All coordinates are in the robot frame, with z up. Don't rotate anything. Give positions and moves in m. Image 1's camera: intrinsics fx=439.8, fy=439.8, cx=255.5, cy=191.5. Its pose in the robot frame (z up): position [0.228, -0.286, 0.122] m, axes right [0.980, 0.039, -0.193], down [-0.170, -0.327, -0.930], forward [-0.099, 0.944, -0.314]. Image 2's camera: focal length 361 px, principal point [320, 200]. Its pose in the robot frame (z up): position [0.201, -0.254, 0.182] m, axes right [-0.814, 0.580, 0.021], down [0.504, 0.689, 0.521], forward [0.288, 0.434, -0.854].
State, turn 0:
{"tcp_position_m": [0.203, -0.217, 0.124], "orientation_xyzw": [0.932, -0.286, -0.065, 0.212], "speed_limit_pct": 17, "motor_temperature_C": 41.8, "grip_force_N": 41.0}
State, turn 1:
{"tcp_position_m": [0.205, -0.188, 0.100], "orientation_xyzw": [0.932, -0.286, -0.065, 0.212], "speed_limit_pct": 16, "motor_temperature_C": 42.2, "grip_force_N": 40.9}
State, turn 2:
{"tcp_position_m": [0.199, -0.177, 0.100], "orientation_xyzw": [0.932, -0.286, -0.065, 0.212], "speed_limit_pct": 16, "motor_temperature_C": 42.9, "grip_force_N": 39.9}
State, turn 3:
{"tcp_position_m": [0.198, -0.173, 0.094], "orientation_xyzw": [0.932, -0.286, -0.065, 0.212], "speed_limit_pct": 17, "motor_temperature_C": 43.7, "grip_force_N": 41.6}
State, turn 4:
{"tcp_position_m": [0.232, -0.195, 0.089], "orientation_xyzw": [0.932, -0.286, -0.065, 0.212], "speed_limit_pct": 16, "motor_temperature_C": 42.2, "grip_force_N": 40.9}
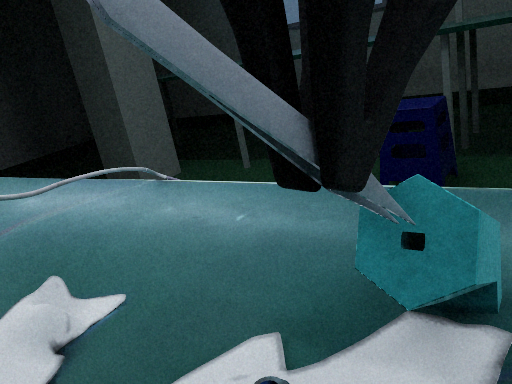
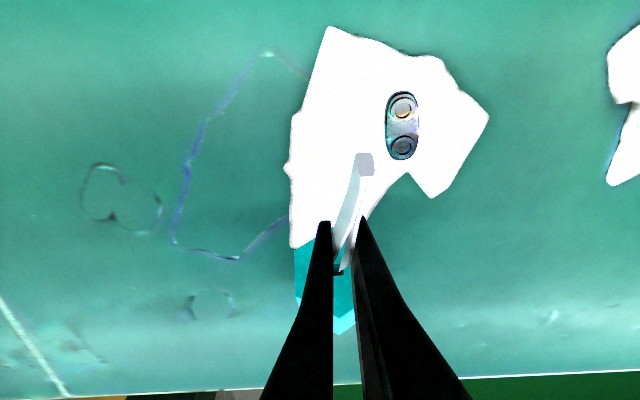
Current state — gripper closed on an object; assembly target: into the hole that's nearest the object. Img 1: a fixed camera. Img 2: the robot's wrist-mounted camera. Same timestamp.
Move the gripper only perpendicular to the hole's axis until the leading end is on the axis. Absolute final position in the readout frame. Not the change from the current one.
[0.230, -0.197, 0.085]
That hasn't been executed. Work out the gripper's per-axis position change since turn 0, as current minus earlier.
[0.029, 0.022, -0.035]
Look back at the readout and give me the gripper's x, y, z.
[0.232, -0.195, 0.089]
